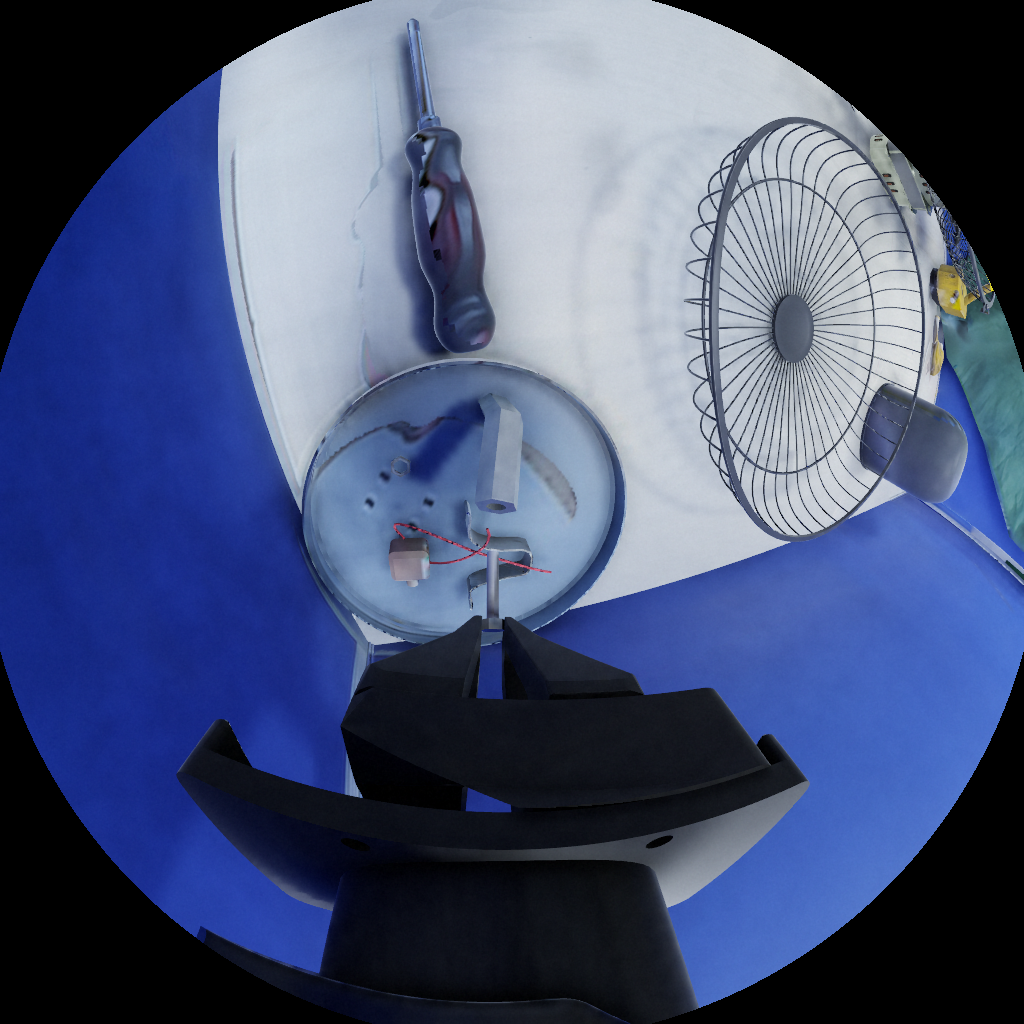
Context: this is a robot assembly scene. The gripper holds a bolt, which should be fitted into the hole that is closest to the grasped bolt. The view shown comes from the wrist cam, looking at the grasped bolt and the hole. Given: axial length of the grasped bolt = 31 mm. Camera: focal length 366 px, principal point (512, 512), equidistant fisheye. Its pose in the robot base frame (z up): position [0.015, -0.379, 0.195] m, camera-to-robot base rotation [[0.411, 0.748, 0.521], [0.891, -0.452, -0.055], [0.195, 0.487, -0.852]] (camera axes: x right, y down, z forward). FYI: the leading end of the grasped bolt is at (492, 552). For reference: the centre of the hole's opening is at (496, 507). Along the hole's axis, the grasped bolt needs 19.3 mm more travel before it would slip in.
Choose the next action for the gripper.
Tilt the bolt's tail end 5° to the left and 7° away from the viewer, pivoting on its leading end. Then push it straight in.
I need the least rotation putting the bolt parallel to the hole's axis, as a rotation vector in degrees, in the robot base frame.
[7, 5, -2]
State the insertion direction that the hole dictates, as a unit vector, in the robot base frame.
[-0.50, 0.47, -0.72]
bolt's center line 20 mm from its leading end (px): (492, 602)
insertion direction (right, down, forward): [0.07, -0.94, 0.33]
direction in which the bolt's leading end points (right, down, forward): [-0.02, -0.90, 0.44]
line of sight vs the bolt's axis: 70°
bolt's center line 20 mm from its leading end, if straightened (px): (488, 602)
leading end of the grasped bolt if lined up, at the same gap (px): (491, 552)
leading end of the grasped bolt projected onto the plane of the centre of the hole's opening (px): (497, 507)
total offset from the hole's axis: 0.4 mm
